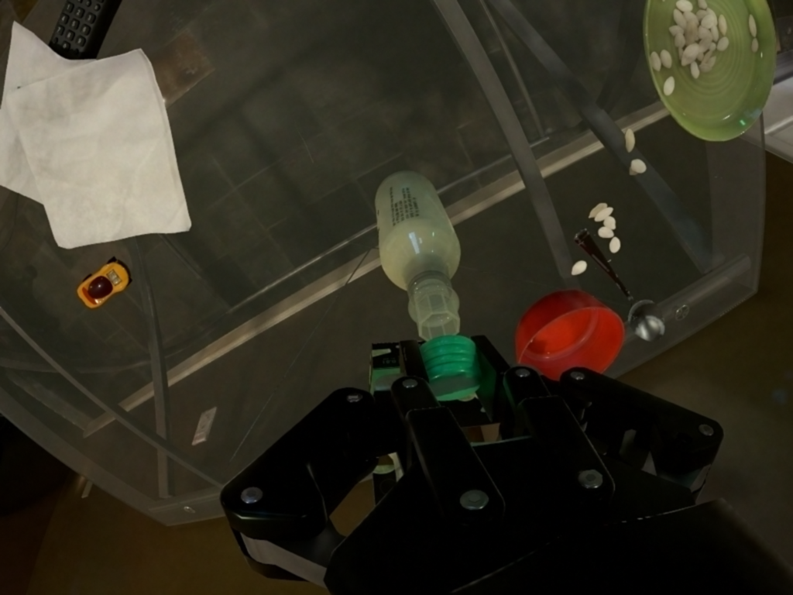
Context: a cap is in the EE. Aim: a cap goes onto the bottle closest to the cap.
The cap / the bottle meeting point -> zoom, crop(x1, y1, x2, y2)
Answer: crop(360, 260, 520, 420)
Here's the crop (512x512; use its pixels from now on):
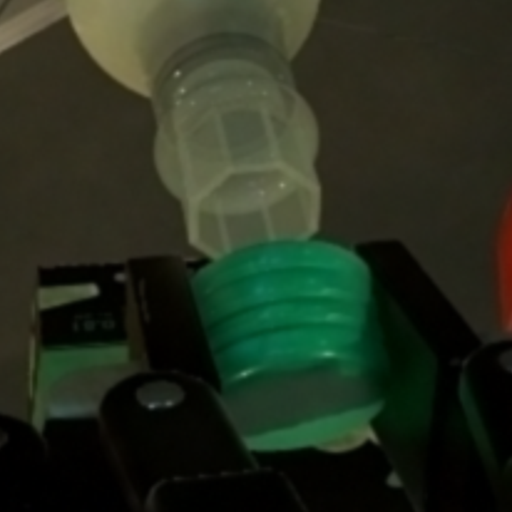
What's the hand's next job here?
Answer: Swing the cap's back end 3° right and 14° towards the camera, pivoting on its leading end. Move the cap 3 mm away from the camera. Then guide it straight on.
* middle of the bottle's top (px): (254, 216)
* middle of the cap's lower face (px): (274, 291)
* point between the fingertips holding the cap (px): (266, 313)
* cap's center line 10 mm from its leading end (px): (285, 358)
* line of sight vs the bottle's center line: 41°
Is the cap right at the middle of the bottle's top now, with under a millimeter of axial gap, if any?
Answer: no
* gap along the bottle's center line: 18 mm
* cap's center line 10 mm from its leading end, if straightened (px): (287, 346)
